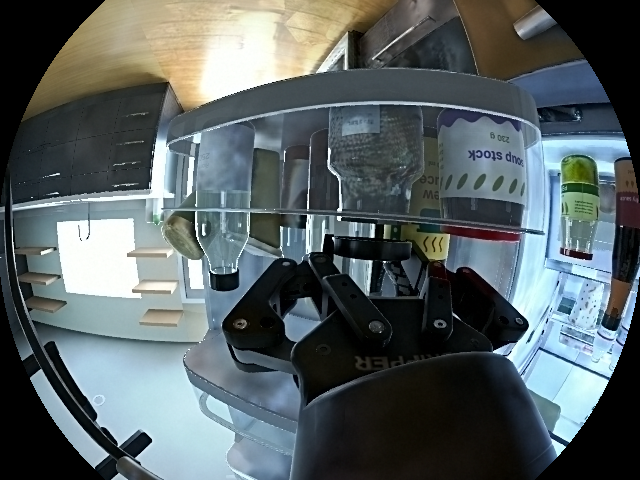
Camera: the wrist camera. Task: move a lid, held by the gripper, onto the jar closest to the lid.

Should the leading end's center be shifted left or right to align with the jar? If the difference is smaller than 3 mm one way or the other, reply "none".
none
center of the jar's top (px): (373, 222)

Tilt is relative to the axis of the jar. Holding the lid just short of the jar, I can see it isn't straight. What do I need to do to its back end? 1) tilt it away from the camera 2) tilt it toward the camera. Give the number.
1
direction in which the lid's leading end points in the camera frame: [0.06, -1.00, -0.06]
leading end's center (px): (371, 239)

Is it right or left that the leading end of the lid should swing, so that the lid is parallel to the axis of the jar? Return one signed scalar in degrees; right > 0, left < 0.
1

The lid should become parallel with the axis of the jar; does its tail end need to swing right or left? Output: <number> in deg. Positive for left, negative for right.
1
